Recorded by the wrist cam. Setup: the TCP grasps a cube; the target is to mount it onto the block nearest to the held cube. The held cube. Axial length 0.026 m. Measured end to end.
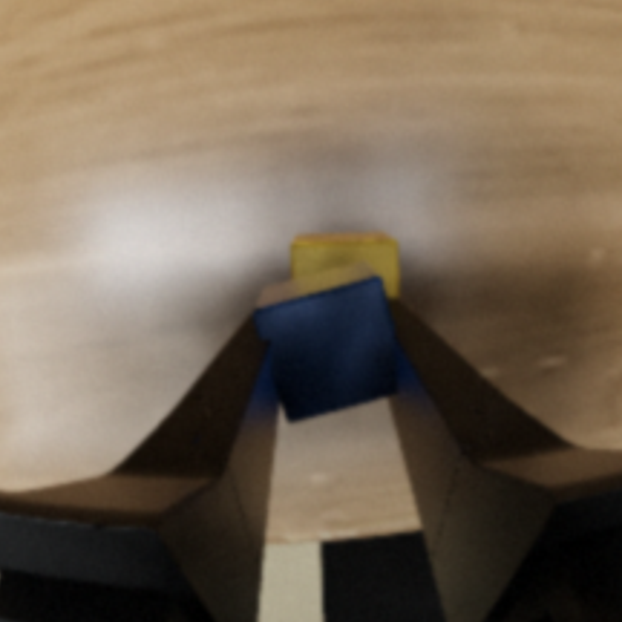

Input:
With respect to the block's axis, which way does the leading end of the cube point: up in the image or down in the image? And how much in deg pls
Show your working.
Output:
Leading end at [328, 321]
20 mm back along its center line: [331, 344]
If it were straight, that would be at [330, 346]
The difference has a component of 1.4 px up in the image
At about 4.73 px/mm, that's 1.4 / 4.73 = 0.3 mm
Its rear end leans asin(0.3 / 20) = 1° that way, so its leading end points down in the image
So: down, 1 deg

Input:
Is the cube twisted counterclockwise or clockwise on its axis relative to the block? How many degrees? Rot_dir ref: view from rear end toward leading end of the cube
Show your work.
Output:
Across its leading end, its midline runs from [277, 335] to [379, 307]
Matched to the block, that would run from [275, 323] to [381, 318]
So it's rolled about 13° counterclockwise
So: counterclockwise, 13 deg

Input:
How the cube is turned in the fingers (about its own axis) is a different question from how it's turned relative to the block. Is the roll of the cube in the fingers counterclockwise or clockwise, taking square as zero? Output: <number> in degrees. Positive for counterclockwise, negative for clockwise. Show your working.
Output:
Across its leading end, its midline runs from [277, 335] to [379, 307]
Square in the fingers, that would run from [275, 323] to [381, 319]
So it's rolled about 13° counterclockwise
So: 13

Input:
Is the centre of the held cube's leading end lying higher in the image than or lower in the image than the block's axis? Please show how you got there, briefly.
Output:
Leading end at [328, 321], block at [346, 295]
Gap along the axis ≈ 7.3 mm
Pushed straight on, it lands at [327, 314]
Its miss has a component of 18.6 px down in the image
Scale that way ≈ 3.86 px/mm
Offset = 18.6 / 3.86 = 4.8 mm
So: lower

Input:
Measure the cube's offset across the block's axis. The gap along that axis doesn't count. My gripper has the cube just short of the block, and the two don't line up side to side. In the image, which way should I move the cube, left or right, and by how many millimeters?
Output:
Right, 4.8 mm

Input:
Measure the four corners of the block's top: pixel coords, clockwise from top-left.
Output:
[289, 243], [399, 239], [400, 344], [294, 349]

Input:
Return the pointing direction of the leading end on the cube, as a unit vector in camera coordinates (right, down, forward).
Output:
[-0.10, -0.15, 0.98]

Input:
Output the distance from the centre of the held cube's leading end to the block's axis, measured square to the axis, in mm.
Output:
6.8 mm
